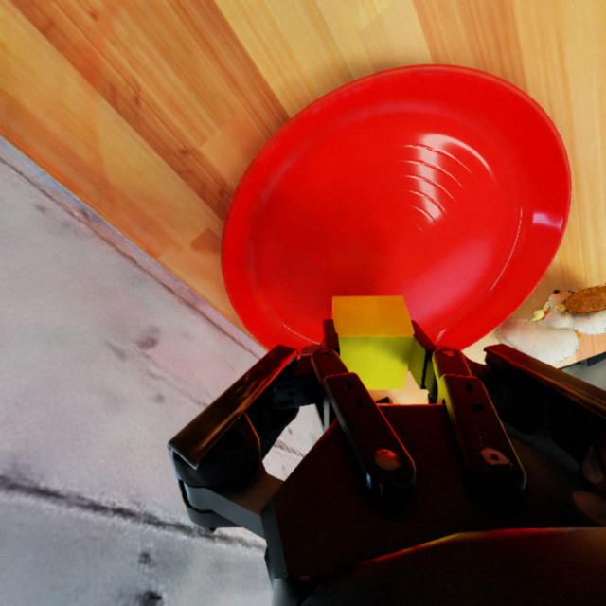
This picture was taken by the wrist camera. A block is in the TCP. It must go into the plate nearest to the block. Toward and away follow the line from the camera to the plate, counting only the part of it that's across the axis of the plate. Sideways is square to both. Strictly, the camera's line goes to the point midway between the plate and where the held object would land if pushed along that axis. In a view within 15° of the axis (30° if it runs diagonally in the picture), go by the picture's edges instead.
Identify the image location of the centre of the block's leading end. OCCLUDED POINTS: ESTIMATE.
[364, 323]
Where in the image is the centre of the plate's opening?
[386, 278]
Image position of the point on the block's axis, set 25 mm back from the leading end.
[372, 351]
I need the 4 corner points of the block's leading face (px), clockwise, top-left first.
[332, 296], [403, 295], [393, 348], [330, 348]
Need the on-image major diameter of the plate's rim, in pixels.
361 px
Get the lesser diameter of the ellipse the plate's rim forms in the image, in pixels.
279 px
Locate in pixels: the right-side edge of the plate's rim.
[566, 211]
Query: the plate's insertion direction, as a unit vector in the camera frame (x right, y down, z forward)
[-0.03, -0.62, 0.78]
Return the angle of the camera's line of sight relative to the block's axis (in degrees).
37 deg
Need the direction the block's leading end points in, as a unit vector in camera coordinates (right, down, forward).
[0.02, -0.51, 0.86]
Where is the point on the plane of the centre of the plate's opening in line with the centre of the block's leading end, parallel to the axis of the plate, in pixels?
[362, 316]
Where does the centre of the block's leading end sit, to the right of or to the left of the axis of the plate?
left
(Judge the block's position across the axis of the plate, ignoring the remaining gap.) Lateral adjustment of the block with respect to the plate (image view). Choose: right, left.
Right
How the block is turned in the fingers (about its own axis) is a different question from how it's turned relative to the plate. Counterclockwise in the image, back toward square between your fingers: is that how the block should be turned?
Yes
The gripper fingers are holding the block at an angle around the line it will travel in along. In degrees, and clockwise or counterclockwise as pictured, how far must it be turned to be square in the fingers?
2 degrees, counterclockwise
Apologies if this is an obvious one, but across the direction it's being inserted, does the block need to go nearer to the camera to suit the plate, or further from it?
nearer
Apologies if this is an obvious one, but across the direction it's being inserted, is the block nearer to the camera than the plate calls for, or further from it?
further
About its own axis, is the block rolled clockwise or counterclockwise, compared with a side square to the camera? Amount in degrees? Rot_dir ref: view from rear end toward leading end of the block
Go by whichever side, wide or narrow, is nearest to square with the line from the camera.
clockwise, 19 deg
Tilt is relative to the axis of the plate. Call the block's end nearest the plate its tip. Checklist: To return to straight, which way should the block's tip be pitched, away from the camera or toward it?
The tip should be pitched 8° toward the camera.
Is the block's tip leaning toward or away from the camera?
It's leaning away from the camera.
